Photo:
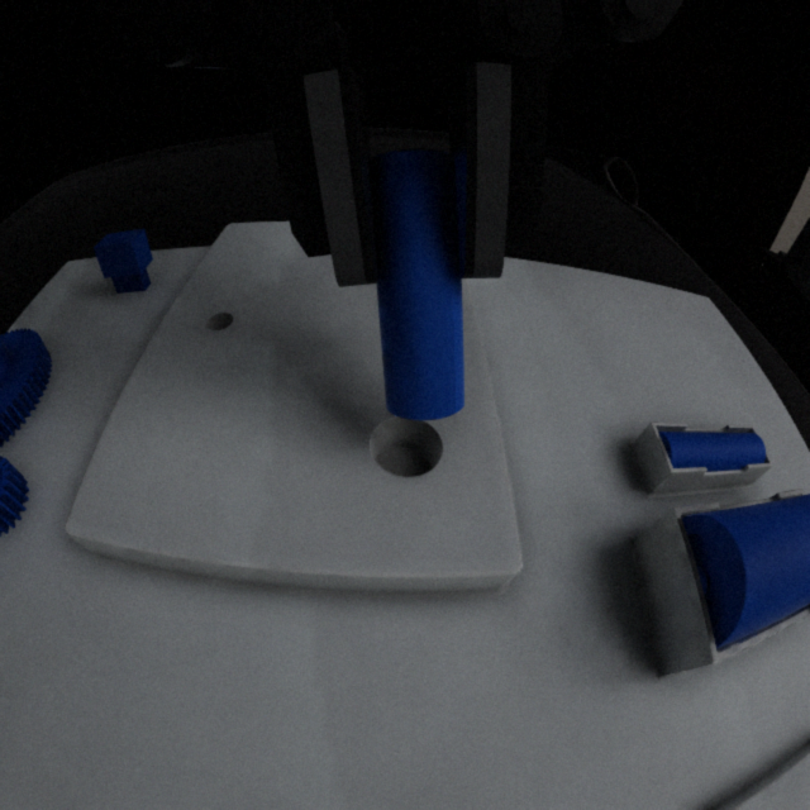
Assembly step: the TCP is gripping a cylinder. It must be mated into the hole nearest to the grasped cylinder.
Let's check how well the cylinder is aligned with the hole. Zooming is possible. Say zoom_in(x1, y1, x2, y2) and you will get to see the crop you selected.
zoom_in(290, 150, 720, 580)
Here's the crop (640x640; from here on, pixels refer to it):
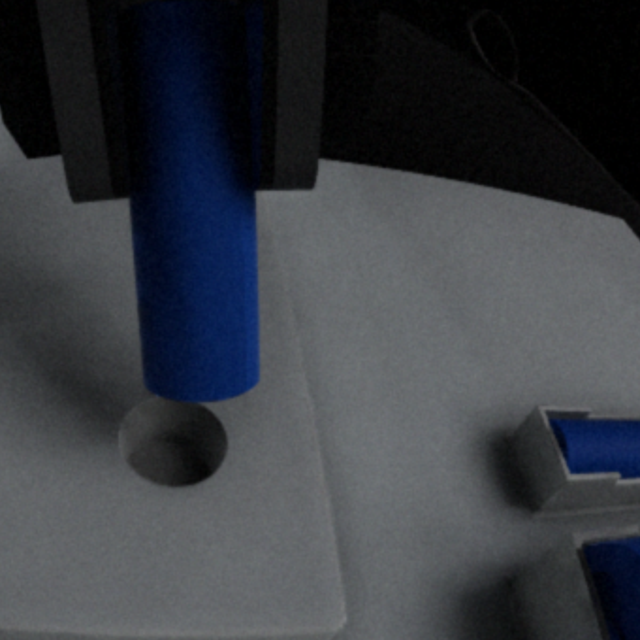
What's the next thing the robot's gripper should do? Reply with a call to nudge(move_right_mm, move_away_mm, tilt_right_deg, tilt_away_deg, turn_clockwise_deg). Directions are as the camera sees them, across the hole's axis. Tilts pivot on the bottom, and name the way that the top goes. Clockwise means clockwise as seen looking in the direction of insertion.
nudge(-2.6, -0.6, 12, -28, 0)
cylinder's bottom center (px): (201, 381)
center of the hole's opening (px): (173, 438)
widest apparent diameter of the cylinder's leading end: 116 px
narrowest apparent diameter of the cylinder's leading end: 43 px
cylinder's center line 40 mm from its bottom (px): (185, 81)
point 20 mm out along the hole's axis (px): (186, 351)
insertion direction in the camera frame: [-0.08, 0.64, 0.76]
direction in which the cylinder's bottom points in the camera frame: [0.06, 0.93, 0.36]
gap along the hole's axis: 14 mm
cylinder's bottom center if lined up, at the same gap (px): (182, 380)
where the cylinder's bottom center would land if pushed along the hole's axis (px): (190, 438)
